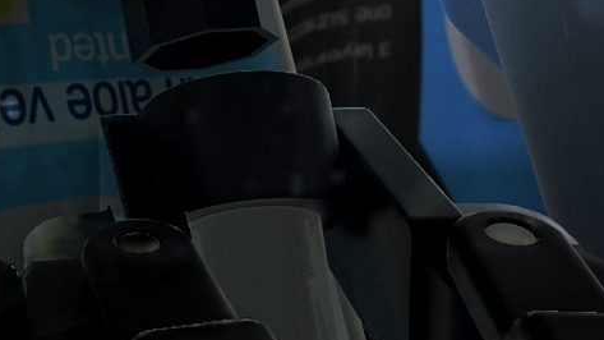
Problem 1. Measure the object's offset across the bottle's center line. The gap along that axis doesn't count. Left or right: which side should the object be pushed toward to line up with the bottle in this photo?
left
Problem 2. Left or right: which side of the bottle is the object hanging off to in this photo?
right
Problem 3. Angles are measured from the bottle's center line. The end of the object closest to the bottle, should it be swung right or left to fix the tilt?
It should be swung left.
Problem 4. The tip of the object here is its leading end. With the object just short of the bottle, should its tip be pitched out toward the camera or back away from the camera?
Out toward the camera
